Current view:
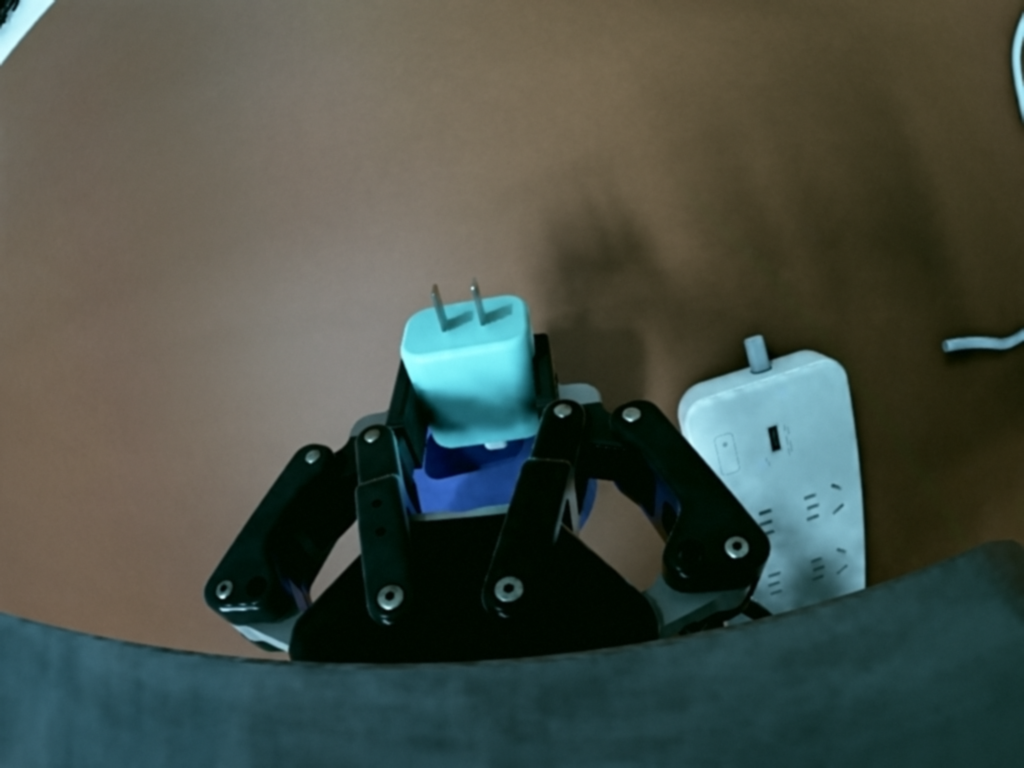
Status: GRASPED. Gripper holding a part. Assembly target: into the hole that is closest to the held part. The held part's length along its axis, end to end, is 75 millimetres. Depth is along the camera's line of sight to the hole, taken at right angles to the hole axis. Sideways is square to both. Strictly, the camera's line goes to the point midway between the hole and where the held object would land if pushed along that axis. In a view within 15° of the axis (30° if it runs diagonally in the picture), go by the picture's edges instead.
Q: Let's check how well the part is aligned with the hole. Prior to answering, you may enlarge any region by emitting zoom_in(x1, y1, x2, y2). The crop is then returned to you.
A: zoom_in(260, 200, 610, 550)
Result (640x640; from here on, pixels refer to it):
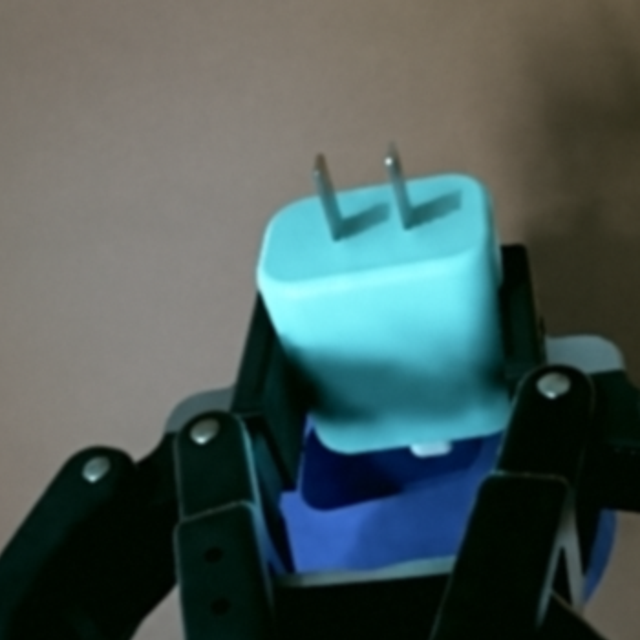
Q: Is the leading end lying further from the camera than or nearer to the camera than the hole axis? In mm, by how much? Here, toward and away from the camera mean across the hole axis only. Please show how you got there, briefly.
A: Leading end at [434, 448], hole at [388, 442]
Gap along the axis ≈ 1.4 mm
Pushed straight in, it lands at [436, 452]
Its miss has a component of 33.3 px nearer to the camera
Scale that way ≈ 3.15 px/mm
Offset = 33.3 / 3.15 = 10.6 mm
Final answer: Nearer, 10.6 mm
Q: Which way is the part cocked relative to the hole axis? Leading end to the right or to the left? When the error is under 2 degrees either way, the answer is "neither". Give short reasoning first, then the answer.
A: Leading end at [434, 448]
50 mm back along its center line: [384, 268]
If it were straight, that would be at [336, 284]
The difference has a component of 49.2 px to the right
At about 5.43 px/mm, that's 49.2 / 5.43 = 9.1 mm
Its rear end leans asin(9.1 / 50) = 10° that way, so its leading end points to the left
Final answer: Left
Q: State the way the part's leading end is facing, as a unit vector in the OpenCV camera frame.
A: [0.16, 0.74, 0.66]
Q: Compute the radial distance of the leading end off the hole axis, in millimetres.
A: 13.2 mm
